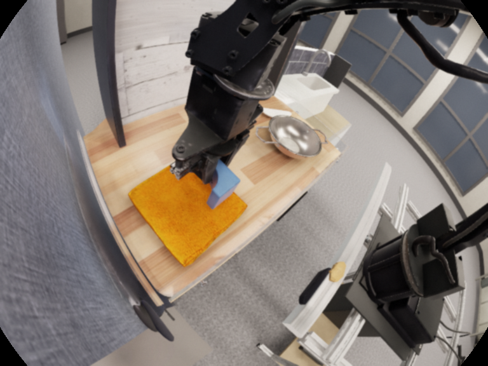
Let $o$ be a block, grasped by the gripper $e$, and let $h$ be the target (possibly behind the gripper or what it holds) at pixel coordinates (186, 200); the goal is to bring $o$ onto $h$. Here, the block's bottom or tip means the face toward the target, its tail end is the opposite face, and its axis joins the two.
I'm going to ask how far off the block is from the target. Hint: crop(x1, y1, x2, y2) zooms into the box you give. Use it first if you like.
crop(80, 106, 340, 366)
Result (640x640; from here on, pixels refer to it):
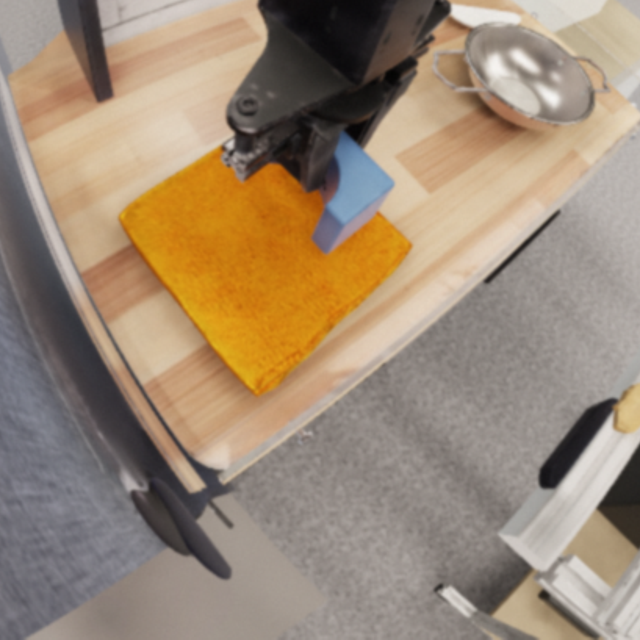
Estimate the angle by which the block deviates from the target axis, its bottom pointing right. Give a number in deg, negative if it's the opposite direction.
-4
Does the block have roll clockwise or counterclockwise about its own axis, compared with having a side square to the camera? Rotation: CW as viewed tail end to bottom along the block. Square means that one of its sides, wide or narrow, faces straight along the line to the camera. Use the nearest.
Clockwise
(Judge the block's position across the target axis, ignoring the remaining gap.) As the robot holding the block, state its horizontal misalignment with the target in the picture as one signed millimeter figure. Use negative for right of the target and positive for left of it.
-17 mm
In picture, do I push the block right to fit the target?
No
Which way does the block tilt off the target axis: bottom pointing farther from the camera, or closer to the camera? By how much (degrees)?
Farther, 3°
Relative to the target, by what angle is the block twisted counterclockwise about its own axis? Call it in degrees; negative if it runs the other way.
-2
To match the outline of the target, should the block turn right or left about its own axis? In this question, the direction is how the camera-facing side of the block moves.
Right
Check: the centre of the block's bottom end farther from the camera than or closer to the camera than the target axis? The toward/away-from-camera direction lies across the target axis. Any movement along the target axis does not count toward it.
Farther
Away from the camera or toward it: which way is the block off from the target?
away
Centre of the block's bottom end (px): x=304, y=186
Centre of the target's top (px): x=262, y=232
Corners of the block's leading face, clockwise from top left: x=235, y=155, x=288, y=124, x=375, y=217, x=324, y=257
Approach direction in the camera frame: [-0.26, 0.55, 0.80]
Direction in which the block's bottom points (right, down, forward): [-0.32, 0.49, 0.81]
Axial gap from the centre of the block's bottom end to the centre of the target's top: 23 mm
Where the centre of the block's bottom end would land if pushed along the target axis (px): x=300, y=213
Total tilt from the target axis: 5°
